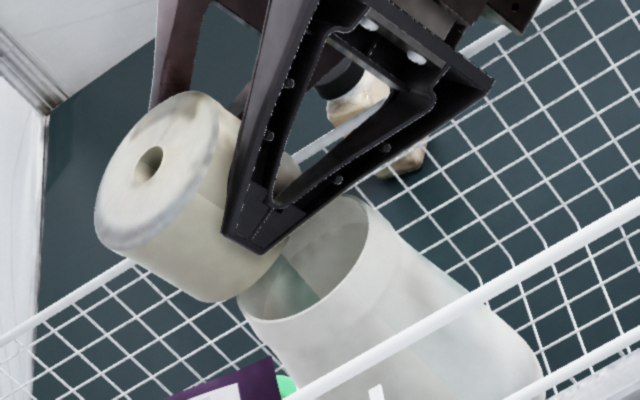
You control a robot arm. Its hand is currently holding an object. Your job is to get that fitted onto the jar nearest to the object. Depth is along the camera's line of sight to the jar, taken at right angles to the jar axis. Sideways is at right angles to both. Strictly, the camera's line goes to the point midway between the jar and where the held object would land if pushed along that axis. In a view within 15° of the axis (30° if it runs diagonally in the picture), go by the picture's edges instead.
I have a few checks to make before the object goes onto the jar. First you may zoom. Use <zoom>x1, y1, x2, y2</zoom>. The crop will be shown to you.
<zoom>80, 60, 420, 400</zoom>
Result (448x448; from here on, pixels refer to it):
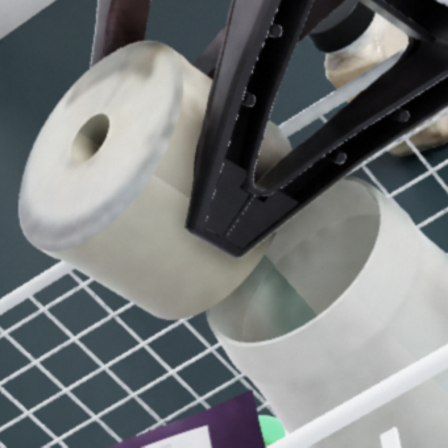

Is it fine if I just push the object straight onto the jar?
Not yet. Tilt the object's top 11° right and 2° to the far side, pivoting on its bottom. Shift the object 6.8 mm right and 24.9 mm to the near side. Then slide it straight on.

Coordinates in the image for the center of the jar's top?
(292, 258)

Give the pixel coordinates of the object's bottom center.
(211, 217)

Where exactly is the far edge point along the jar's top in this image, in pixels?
(252, 215)

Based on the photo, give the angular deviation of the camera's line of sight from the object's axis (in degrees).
57

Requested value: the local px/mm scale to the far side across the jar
2.6

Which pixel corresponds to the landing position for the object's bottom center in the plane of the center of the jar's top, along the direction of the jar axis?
(226, 234)

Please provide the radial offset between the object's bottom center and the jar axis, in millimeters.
25.8
